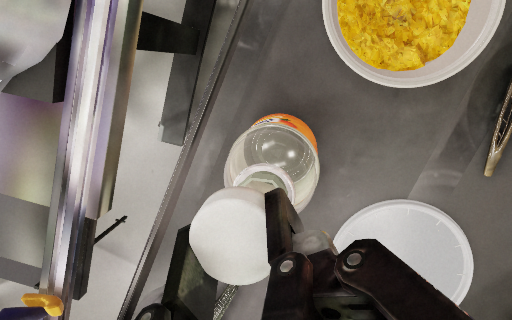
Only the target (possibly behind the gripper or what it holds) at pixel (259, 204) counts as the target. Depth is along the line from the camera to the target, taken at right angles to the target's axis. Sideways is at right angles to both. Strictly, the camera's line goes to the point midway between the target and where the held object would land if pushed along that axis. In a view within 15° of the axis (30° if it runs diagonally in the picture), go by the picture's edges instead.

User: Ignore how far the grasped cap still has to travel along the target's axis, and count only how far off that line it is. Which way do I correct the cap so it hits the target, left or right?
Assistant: right
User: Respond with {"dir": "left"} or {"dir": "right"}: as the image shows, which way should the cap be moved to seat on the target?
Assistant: {"dir": "right"}
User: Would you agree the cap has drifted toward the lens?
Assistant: Yes
